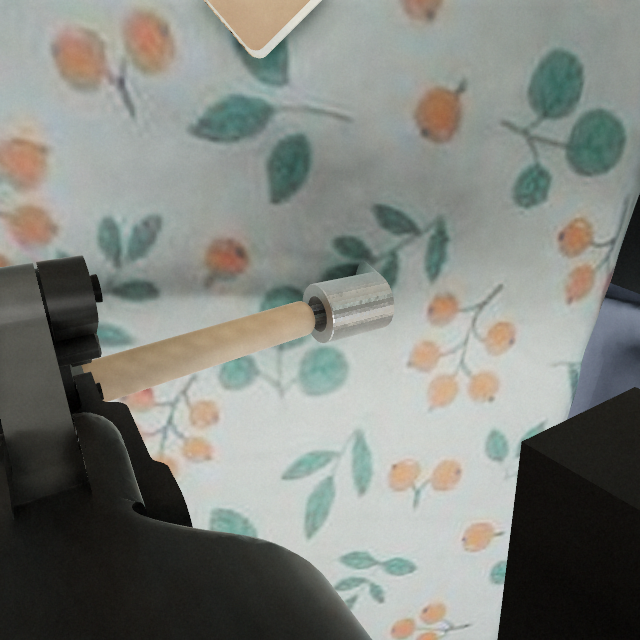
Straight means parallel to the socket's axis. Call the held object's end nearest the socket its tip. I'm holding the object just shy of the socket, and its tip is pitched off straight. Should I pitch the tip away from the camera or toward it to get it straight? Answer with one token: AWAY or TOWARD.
TOWARD
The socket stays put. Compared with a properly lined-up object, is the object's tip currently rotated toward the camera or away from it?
The tip is rotated 6° away from the camera.
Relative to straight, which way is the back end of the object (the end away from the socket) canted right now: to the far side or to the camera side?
Camera side
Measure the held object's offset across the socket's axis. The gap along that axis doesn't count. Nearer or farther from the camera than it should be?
farther
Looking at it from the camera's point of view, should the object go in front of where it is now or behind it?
front
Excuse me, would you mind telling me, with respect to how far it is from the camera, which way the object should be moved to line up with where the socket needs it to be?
Nearer the camera
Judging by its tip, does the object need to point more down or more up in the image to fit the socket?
down
